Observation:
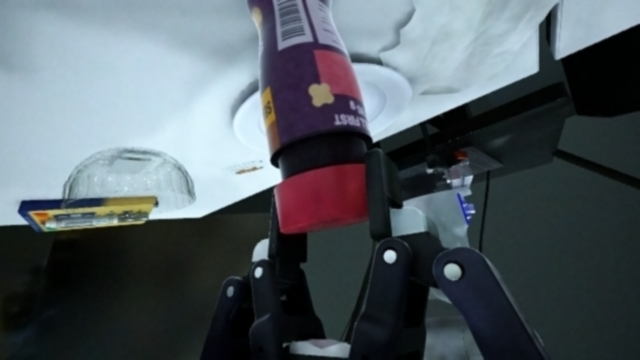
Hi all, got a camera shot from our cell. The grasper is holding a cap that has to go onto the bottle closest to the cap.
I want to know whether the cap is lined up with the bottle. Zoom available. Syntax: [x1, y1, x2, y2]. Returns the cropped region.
[240, 130, 390, 280]
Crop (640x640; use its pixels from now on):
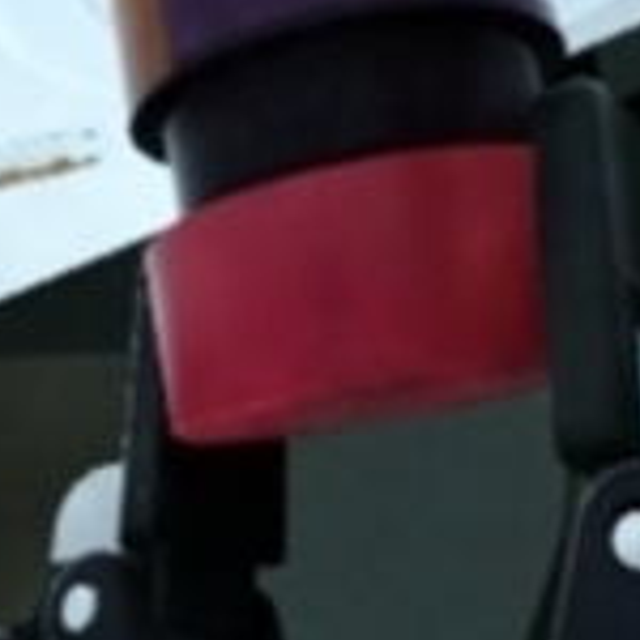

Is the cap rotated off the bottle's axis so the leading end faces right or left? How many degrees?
right, 1 degree

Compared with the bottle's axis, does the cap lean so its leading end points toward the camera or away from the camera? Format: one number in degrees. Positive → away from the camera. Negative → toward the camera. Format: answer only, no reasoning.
0

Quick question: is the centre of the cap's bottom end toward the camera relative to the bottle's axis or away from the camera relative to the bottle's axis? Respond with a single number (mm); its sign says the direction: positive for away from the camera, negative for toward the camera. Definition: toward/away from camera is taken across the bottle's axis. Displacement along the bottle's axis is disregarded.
0
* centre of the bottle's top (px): [369, 199]
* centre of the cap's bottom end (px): [370, 221]
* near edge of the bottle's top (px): [358, 145]
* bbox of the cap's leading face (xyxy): [146, 143, 594, 278]
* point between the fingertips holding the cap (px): [393, 178]
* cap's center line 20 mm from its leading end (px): [404, 401]
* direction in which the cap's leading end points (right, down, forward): [-0.18, -0.95, 0.24]
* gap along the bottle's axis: 2 mm
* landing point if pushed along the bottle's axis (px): [366, 200]
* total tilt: 1 degree
